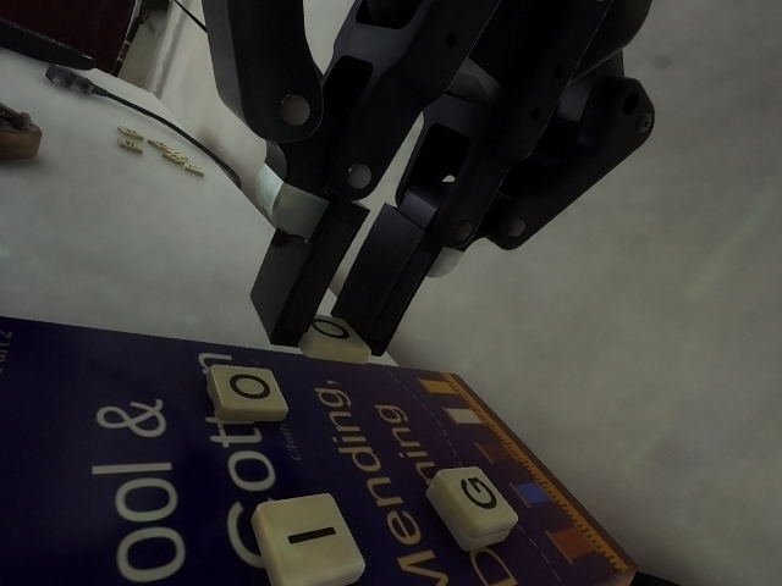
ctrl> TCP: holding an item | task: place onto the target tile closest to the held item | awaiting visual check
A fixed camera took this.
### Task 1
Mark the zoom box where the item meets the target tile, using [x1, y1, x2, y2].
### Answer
[180, 240, 430, 490]
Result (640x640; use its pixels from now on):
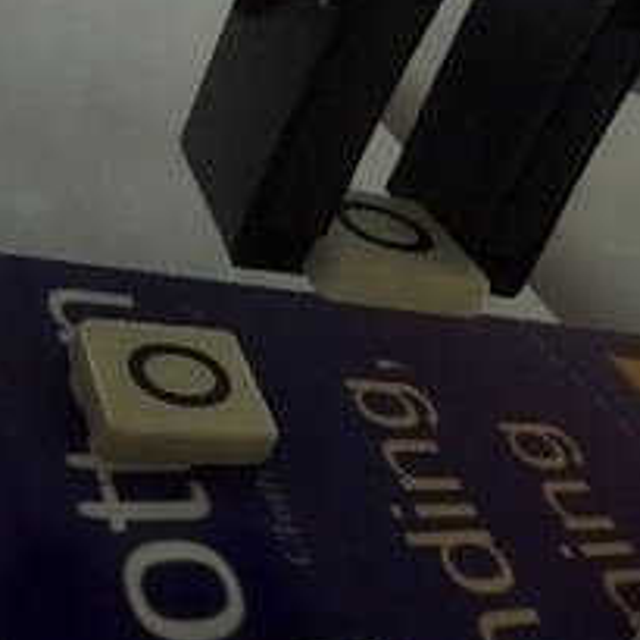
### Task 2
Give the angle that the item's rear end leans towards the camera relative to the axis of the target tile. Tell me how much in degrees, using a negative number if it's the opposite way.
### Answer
-4
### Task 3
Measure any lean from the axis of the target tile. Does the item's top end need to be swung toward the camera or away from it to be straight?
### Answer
The top end needs to be swung toward the camera.
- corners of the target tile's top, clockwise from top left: (76, 312), (235, 327), (285, 436), (112, 431)
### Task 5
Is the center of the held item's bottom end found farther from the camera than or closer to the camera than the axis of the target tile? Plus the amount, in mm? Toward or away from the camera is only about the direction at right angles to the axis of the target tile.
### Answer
closer, 2 mm
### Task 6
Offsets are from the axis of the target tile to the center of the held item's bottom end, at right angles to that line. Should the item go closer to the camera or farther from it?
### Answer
Farther
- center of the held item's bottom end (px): (368, 262)
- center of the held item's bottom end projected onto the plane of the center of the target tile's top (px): (283, 429)
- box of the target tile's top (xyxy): [76, 312, 285, 436]
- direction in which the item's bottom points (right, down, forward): [-0.41, 0.89, 0.21]
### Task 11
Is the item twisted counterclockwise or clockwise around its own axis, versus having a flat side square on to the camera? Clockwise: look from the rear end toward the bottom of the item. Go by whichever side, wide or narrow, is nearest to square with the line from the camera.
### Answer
counterclockwise
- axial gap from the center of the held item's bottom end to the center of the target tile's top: 23 mm
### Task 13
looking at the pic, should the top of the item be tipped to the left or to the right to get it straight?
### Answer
right
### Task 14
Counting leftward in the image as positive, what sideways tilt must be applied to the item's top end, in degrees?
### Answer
-3°
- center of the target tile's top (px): (180, 373)
